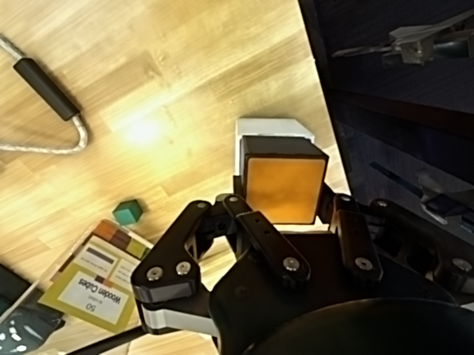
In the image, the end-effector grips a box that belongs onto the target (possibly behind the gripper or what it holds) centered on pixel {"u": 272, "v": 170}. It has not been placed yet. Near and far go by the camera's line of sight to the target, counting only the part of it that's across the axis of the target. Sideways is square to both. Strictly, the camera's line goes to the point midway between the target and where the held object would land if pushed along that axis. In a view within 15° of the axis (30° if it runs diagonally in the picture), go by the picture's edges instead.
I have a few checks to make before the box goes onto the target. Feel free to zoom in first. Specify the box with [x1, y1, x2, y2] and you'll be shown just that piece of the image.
[170, 80, 340, 250]
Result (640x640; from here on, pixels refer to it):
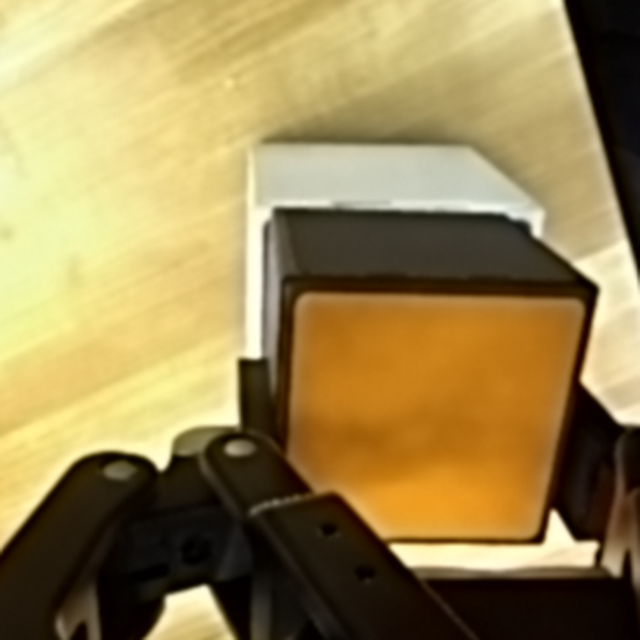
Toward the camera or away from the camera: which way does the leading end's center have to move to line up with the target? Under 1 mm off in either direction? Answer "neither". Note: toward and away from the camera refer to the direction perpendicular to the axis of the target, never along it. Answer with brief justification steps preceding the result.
Leading end at (377, 318), target at (386, 341)
Gap along the axis ≈ 9.8 mm
Pushed straight on, it lands at (371, 302)
Its miss has a component of 41.3 px toward the camera
Scale that way ≈ 3.52 px/mm
Offset = 41.3 / 3.52 = 11.7 mm
So: Away
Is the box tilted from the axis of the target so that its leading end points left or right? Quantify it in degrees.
1 deg left
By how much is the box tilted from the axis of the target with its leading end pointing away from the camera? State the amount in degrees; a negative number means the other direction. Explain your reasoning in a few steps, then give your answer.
Leading end at (377, 318)
50 mm back along its center line: (420, 414)
If it were straight, that would be at (418, 427)
The difference has a component of 11.1 px toward the camera
At about 4.56 px/mm, that's 11.1 / 4.56 = 2.4 mm
Its rear end leans asin(2.4 / 50) = 3° that way, so its leading end points away from the camera
So: 3
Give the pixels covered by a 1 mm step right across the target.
3.9
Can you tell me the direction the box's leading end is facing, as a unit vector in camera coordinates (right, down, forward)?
[-0.01, -0.41, 0.91]
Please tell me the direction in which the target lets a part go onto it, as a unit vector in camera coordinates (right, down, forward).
[-0.01, -0.46, 0.89]
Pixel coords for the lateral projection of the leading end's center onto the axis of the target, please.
(393, 358)
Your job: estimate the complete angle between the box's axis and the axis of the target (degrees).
3
